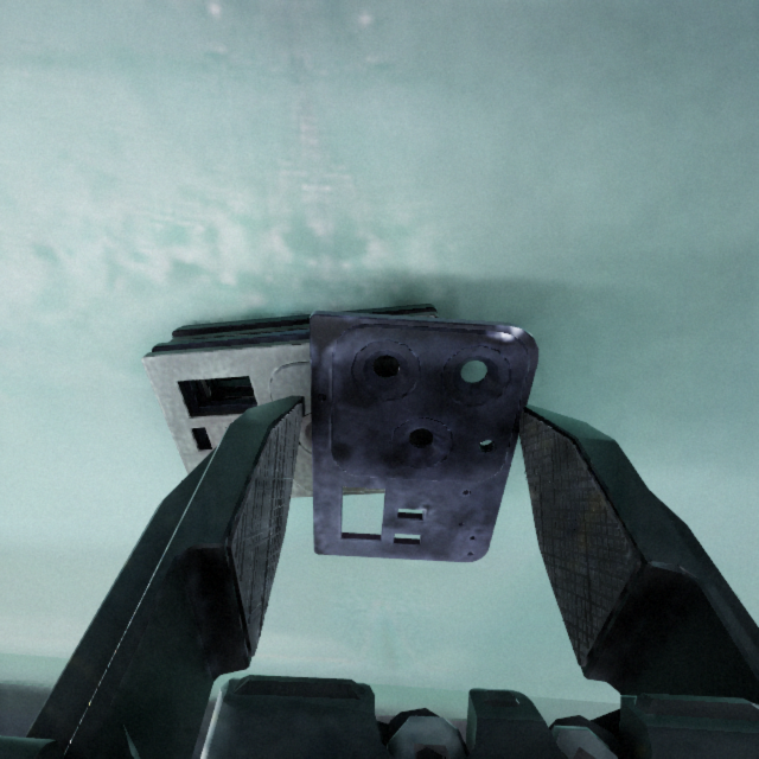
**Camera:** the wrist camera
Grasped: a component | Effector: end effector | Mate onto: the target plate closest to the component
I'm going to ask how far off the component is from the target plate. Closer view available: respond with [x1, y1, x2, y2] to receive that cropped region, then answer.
[240, 170, 660, 590]
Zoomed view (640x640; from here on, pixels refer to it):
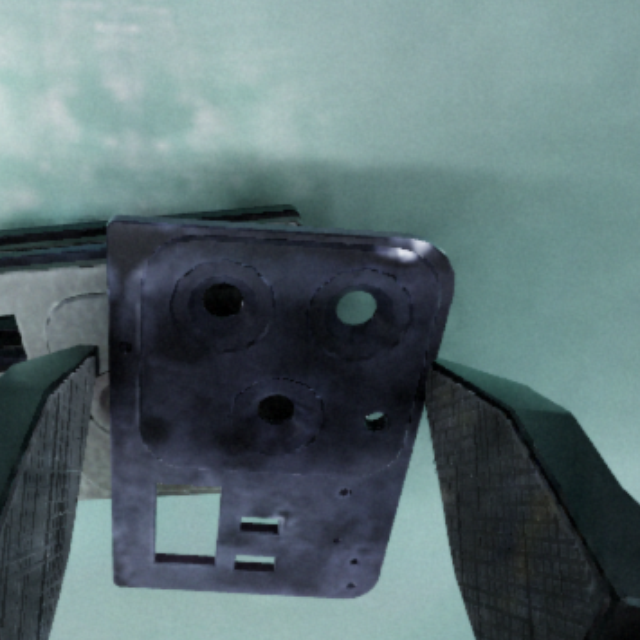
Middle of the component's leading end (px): x=261, y=433
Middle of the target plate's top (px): x=178, y=403
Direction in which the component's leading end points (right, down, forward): [0.02, -0.49, 0.87]
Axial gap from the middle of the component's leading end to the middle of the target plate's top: 7 mm
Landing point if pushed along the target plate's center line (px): x=260, y=408
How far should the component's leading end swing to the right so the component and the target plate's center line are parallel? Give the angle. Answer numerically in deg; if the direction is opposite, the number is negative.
2
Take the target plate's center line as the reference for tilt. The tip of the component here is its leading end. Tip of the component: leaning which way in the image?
Left
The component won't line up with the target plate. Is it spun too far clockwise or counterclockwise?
It's spun 10° too far clockwise.
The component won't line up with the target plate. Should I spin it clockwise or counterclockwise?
Spin it 10° counterclockwise.
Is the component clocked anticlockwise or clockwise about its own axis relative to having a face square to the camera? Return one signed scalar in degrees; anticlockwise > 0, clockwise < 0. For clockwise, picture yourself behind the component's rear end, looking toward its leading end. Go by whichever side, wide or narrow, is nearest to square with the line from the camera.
-9
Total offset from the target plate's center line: 15 mm
